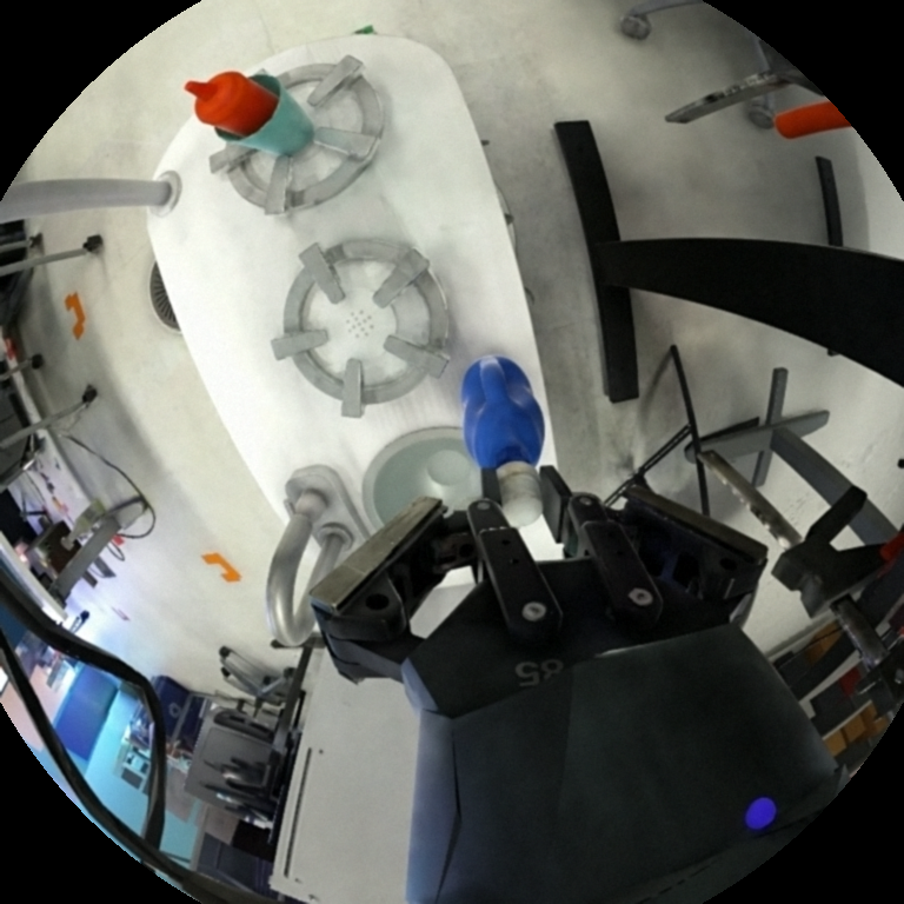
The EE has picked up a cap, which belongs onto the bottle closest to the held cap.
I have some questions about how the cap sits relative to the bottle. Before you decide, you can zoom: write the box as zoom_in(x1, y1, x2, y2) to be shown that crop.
zoom_in(460, 430, 580, 550)
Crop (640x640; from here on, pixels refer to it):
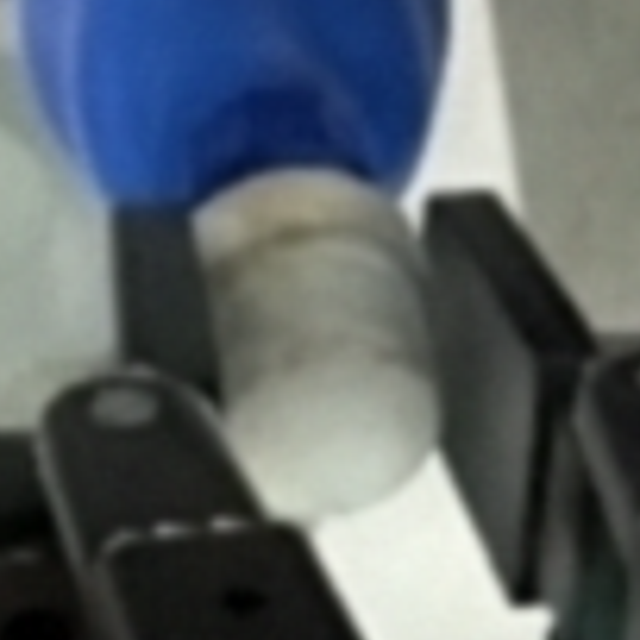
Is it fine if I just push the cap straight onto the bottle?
No. Move the cap 2 mm away from the camera. Then guide it straight on.
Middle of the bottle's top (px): [280, 210]
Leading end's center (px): [293, 278]
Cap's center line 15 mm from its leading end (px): [316, 375]
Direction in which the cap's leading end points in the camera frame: [0.01, -0.50, 0.87]
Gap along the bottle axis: 15 mm
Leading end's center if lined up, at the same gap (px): [299, 296]
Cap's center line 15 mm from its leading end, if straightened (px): [314, 376]
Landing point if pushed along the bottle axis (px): [275, 192]
